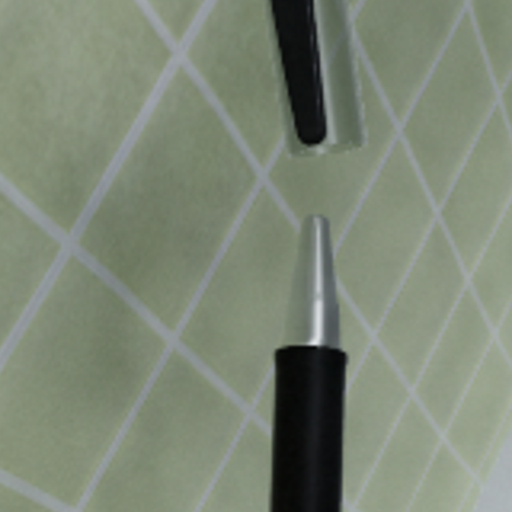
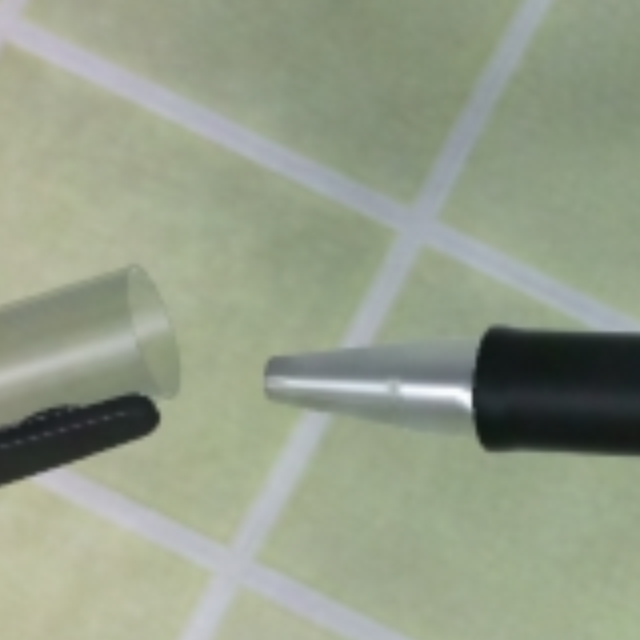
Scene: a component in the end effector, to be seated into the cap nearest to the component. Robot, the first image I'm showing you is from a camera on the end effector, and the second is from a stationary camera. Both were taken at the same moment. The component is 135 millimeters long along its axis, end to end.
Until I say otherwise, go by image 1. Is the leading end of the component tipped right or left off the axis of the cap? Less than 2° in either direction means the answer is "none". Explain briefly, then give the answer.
Leading end at (315, 218)
20 mm back along its center line: (309, 392)
If it were straight, that would be at (340, 390)
The difference has a component of 30.1 px left
At about 8.5 px/mm, that's 30.1 / 8.5 = 3.5 mm
Its back end leans asin(3.5 / 20) = 10° that way, so its leading end points right
Answer: Right

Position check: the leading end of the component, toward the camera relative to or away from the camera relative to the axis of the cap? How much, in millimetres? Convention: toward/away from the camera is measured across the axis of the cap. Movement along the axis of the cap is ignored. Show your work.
Image 1: leading end at (315, 218), cap at (327, 150)
Image 2: leading end at (269, 379), cap at (154, 331)
Let g be the gap along the axis, d the offset away from image 1's camera, and s the offset to the right in image 1
s ≈ -2.5 mm
In image 1 it looks 7.0 mm out along the axis: 1.0 g + 0.1 d = 7.0
In image 2 it looks 5.3 mm across the axis (down is positive): -0.58 d - 0.81 s = 5.3
Solving: g = 7.6 mm, d = -5.6 mm
Answer: Toward, 5.6 mm

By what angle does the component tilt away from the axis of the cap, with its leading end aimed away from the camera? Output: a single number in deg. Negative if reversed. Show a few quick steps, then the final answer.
If it were straight, the component would be seen about 88° from end-on
It's seen about 72° from end-on
Its back end leans 88 - 72 = 16° toward the camera, so its leading end points away from the camera
Answer: +16

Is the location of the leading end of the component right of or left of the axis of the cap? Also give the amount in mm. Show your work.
Leading end at (315, 218), cap at (327, 150)
Gap along the axis ≈ 7.6 mm
Pushed straight in, it lands at (305, 148)
Its miss has a component of 21.6 px left
Scale that way ≈ 8.66 px/mm
Offset = 21.6 / 8.66 = 2.5 mm
Answer: Left, 2.5 mm
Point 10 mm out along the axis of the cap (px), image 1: (339, 237)
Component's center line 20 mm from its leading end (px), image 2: (556, 391)
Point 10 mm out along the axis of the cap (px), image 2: (290, 290)
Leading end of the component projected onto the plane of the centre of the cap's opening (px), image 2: (164, 410)
